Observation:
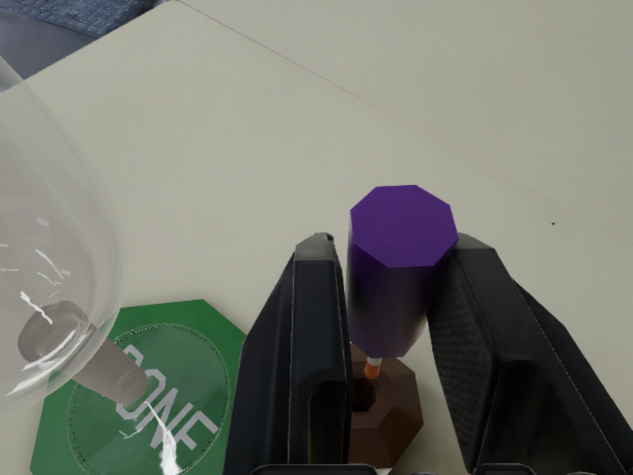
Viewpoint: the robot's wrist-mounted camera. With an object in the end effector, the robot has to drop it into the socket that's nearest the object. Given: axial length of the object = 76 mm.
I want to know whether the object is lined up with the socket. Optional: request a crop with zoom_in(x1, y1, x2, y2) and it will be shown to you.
zoom_in(320, 310, 430, 420)
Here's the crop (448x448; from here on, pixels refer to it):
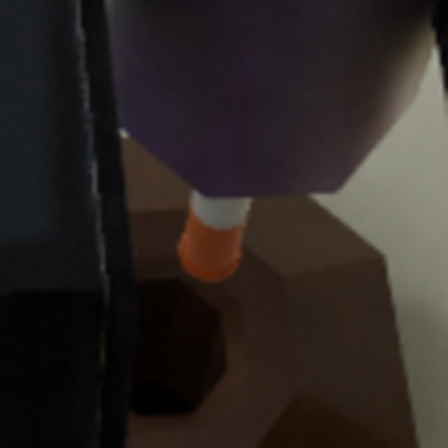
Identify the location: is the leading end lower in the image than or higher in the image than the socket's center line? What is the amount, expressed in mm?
higher, 1.6 mm
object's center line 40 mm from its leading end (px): (258, 23)
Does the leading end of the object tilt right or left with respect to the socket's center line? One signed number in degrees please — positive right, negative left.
-1
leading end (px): (207, 260)
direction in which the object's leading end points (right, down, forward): [0.02, 0.58, 0.81]
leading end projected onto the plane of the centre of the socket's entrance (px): (194, 321)
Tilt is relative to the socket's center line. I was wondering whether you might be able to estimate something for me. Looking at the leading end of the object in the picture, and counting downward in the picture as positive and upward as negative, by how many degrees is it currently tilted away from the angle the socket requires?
+3°
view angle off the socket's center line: 14 deg
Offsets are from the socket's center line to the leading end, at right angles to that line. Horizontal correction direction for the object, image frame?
left
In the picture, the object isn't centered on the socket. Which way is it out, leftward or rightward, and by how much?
Rightward, 3.0 mm
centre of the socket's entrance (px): (159, 341)
